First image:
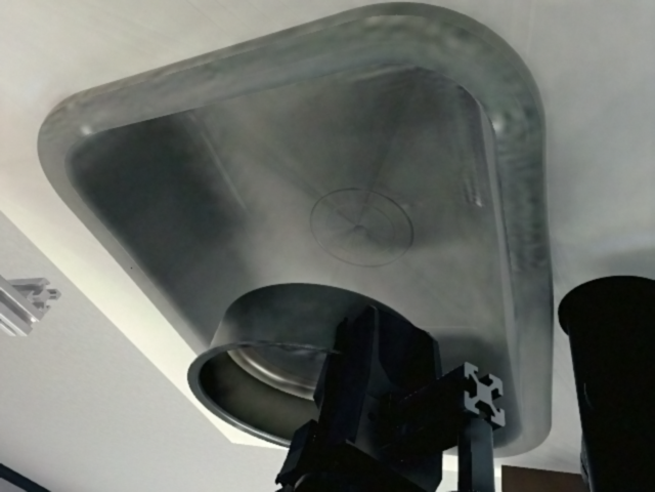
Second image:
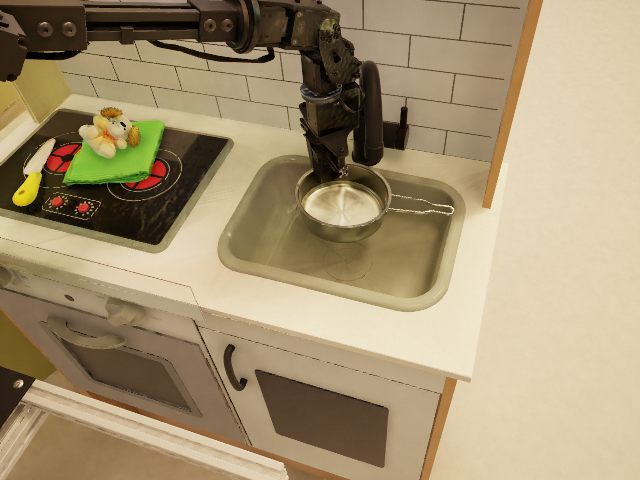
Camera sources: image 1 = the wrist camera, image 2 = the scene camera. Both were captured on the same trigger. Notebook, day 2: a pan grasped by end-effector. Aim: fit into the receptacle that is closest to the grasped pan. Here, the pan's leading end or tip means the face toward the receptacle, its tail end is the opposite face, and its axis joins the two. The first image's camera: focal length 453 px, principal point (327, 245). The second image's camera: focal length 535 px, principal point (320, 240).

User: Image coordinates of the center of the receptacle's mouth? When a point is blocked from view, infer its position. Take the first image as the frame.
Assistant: (326, 329)
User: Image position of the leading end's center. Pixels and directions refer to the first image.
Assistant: (324, 344)
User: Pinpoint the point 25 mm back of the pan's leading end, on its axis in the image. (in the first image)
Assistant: (313, 399)
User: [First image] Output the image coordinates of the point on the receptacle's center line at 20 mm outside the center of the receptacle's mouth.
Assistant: (315, 368)
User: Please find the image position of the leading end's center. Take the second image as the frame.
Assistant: (342, 213)
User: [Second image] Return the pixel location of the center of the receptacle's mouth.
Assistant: (342, 220)
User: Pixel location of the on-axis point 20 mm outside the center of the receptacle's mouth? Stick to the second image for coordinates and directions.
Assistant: (342, 207)
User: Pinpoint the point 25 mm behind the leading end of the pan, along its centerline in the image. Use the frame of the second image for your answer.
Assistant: (342, 195)
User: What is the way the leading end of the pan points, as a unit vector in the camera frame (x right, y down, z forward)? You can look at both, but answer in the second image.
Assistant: [-0.01, 0.67, 0.74]
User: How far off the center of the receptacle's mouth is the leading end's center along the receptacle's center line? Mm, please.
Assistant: 8.8 mm
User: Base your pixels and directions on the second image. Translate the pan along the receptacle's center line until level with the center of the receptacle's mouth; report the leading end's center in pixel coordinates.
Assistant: (342, 218)
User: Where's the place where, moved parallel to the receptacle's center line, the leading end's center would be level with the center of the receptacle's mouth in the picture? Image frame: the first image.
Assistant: (329, 328)
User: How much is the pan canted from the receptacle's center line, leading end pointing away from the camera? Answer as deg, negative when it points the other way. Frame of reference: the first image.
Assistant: -2
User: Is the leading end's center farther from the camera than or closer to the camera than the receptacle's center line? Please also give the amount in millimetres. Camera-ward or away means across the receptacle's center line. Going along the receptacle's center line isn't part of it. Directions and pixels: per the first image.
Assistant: Closer, 1.9 mm
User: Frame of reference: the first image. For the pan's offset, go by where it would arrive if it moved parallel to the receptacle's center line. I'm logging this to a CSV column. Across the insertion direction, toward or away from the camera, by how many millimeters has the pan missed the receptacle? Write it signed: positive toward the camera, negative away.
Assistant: 1.9
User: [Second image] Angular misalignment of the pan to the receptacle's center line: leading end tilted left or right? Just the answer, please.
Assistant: Left
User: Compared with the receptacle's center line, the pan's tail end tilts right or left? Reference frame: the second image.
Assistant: Right
